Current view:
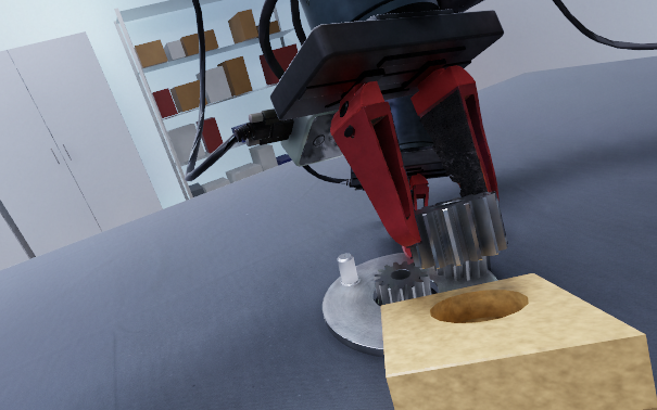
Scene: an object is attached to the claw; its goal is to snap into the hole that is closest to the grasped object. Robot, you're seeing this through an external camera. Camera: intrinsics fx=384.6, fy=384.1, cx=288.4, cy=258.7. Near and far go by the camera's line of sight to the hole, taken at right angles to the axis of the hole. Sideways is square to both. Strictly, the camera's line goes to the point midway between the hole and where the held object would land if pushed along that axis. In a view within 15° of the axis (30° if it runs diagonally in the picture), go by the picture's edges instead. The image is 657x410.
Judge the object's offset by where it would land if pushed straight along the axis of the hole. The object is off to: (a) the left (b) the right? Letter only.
a
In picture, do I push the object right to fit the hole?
Yes
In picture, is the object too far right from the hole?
No
